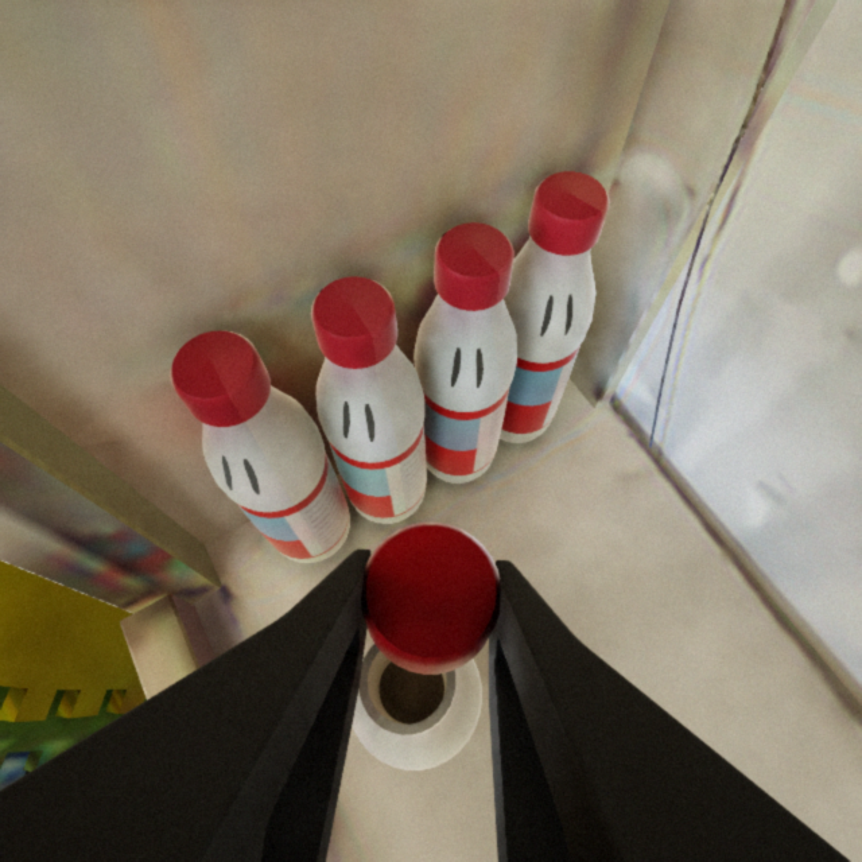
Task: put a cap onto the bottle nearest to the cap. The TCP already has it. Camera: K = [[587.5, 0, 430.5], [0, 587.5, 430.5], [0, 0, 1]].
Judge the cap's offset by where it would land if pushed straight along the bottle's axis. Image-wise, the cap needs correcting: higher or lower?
Lower

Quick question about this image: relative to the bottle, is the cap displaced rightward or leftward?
It's displaced rightward.

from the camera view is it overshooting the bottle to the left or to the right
to the right
